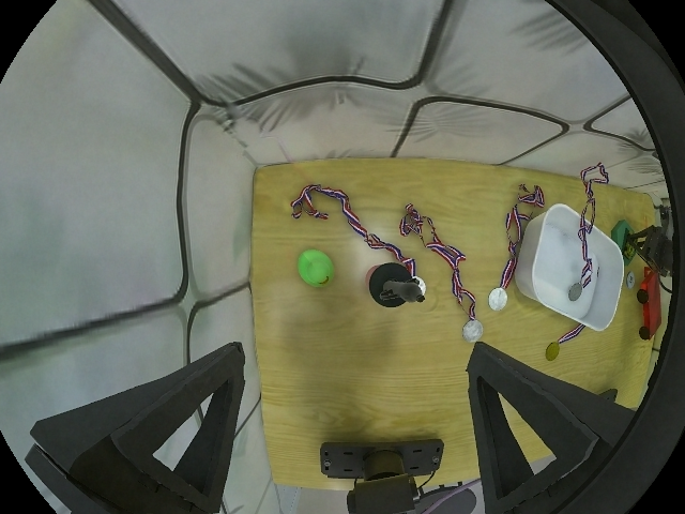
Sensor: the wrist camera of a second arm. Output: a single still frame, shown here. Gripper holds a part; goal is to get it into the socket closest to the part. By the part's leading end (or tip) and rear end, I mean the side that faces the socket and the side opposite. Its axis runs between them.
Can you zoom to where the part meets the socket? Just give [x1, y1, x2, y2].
[575, 190, 685, 300]
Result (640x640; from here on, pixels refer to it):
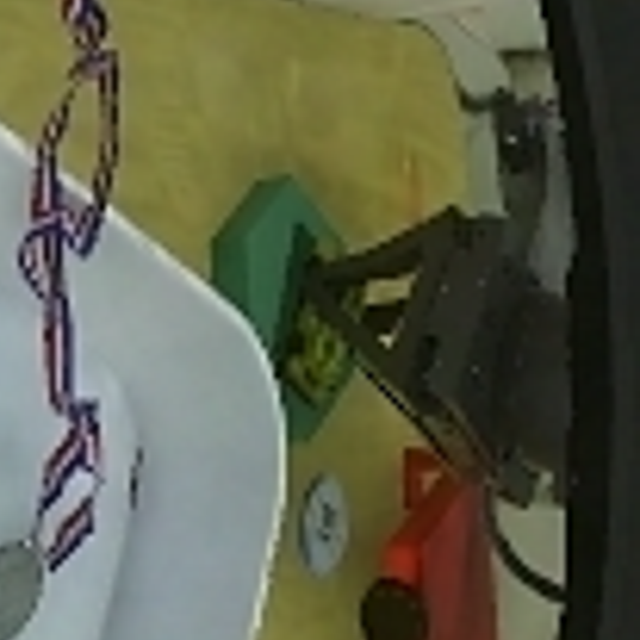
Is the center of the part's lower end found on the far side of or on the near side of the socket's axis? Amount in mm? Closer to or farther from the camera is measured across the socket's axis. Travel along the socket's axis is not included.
Unclear from this view: somewhere between 7 mm to the near side and 16 mm to the far side. I'd look again from closer, or from another side.
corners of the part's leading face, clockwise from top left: [309, 232], [342, 273], [309, 411], [275, 374]
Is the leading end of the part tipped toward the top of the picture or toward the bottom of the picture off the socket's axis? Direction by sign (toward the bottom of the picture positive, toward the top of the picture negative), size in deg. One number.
-9
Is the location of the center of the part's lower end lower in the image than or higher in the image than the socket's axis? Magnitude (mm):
Unclear from this view: probably between 1 mm lower and 11 mm lower. I'd look again from closer, or from another side.
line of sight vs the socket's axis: 59°
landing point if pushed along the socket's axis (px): [302, 323]
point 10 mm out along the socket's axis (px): [323, 305]
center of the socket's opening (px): [304, 307]
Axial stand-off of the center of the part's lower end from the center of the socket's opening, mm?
Hard to tell at this size: probably 0 to 49 mm. A closer look would settle it.
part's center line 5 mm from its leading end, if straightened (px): [320, 321]
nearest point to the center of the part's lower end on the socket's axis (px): [312, 306]
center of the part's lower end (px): [310, 322]
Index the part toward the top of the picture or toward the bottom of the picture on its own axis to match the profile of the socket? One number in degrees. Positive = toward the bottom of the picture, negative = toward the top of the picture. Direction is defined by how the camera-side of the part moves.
-6
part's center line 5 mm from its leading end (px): [320, 323]
